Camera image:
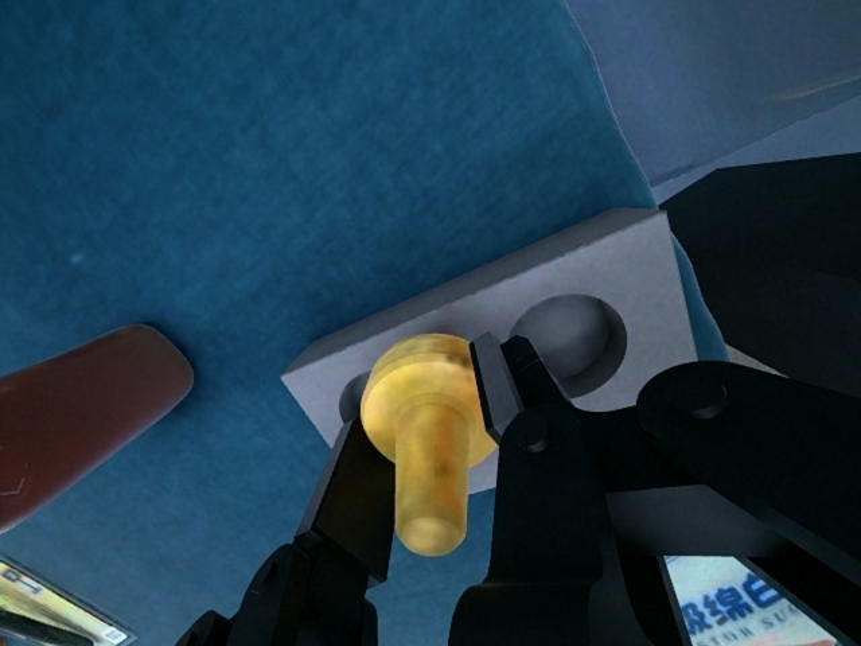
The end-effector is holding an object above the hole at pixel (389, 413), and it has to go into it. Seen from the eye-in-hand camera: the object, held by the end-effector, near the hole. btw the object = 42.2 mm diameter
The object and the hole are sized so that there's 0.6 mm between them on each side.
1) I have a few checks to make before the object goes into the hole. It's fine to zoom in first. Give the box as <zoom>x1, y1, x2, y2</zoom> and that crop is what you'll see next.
<zoom>220, 70, 710, 560</zoom>
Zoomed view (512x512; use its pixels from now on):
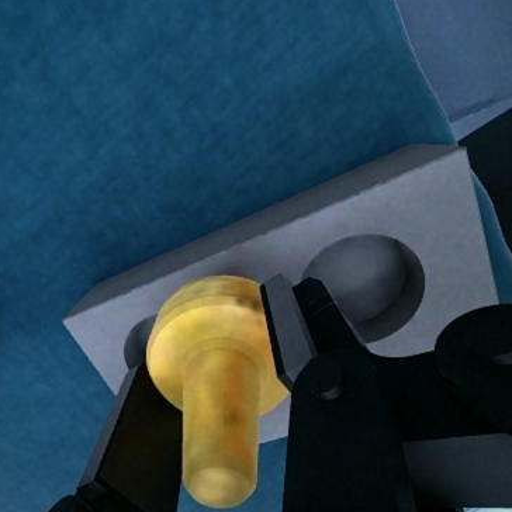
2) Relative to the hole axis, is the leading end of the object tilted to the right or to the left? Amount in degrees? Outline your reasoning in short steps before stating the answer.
Leading end at (224, 336)
30 mm back along its center line: (218, 414)
If it were straight, that would be at (216, 414)
The difference has a component of 2.3 px to the right
At about 4.54 px/mm, that's 2.3 / 4.54 = 0.5 mm
Its rear end leans asin(0.5 / 30) = 1° that way, so its leading end points to the left
Final answer: left, 1°
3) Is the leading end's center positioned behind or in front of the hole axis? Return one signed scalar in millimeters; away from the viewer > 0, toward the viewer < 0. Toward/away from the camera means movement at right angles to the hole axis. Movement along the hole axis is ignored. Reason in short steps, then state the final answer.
Leading end at (224, 336), hole at (176, 359)
Gap along the axis ≈ 22.7 mm
Pushed straight in, it lands at (227, 301)
Its miss has a component of 67.6 px toward the viewer
Scale that way ≈ 2.2 px/mm
Offset = 67.6 / 2.2 = 30.7 mm
Final answer: -30.7
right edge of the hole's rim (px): (229, 370)
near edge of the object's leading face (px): (239, 274)
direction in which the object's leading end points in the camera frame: [0.05, -0.37, 0.93]
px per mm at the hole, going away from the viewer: 2.0
